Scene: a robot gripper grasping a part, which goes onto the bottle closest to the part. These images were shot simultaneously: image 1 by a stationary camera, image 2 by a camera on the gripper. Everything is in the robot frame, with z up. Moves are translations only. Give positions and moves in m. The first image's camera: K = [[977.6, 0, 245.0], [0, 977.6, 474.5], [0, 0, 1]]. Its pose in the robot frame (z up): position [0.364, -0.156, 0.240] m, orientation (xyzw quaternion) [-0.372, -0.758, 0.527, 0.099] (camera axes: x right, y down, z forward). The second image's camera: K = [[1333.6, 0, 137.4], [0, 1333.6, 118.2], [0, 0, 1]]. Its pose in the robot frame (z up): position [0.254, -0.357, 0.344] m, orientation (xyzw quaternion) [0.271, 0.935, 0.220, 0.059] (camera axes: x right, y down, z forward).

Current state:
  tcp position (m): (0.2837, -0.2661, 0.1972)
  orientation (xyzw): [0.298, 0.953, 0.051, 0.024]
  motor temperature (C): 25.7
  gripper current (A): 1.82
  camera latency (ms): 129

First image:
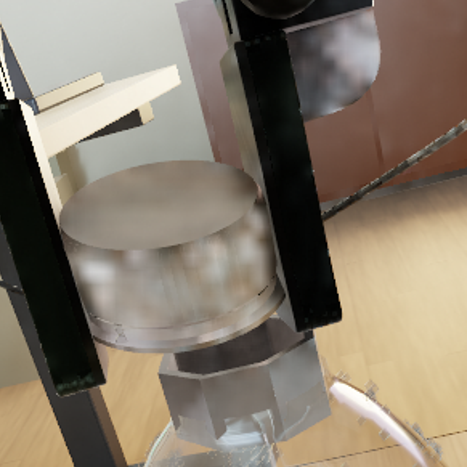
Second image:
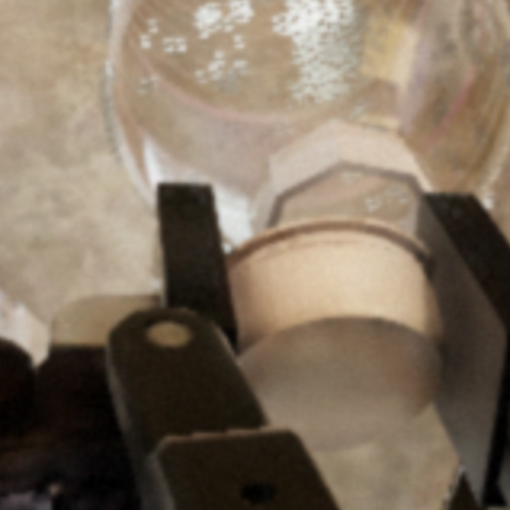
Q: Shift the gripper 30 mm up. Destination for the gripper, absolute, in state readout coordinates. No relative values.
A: (0.2837, -0.2661, 0.2272)
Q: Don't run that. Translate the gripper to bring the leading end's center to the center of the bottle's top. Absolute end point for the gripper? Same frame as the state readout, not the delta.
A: (0.2778, -0.2645, 0.1873)
